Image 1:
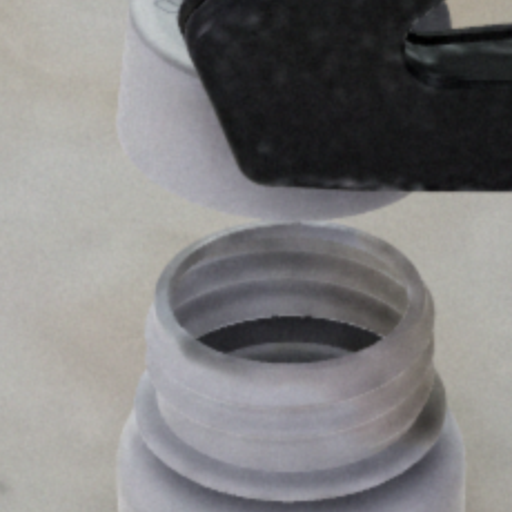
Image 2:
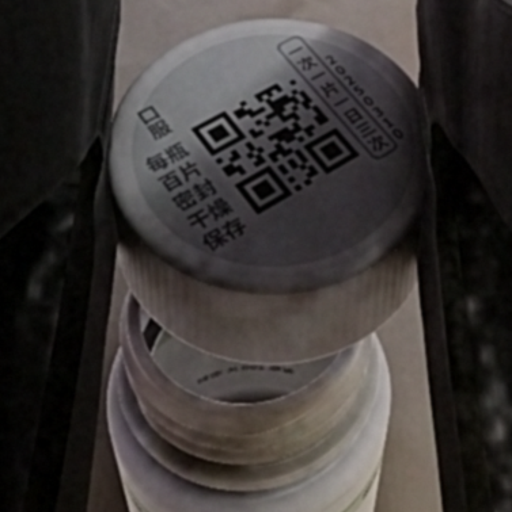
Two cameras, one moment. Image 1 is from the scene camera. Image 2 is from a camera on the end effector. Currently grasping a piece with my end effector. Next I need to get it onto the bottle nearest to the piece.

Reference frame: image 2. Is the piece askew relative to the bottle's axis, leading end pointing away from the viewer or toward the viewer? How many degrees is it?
4° away

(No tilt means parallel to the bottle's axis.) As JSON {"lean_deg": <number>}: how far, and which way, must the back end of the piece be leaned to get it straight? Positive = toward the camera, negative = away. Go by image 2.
{"lean_deg": -4}
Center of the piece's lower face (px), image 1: (281, 133)
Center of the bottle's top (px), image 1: (290, 291)
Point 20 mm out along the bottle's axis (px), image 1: (288, 80)
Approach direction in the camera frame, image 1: [0.03, 0.82, 0.58]
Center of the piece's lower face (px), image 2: (274, 218)
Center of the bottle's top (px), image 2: (247, 305)
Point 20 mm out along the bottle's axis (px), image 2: (242, 173)
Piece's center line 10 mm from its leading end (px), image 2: (274, 151)
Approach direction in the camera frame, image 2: [-0.06, 0.67, 0.74]
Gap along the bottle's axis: 13.5 mm
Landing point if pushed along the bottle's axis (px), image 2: (275, 302)
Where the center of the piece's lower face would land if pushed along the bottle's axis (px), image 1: (282, 274)

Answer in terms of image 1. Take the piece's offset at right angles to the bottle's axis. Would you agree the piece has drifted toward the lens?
No

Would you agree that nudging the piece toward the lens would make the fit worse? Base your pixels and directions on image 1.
No
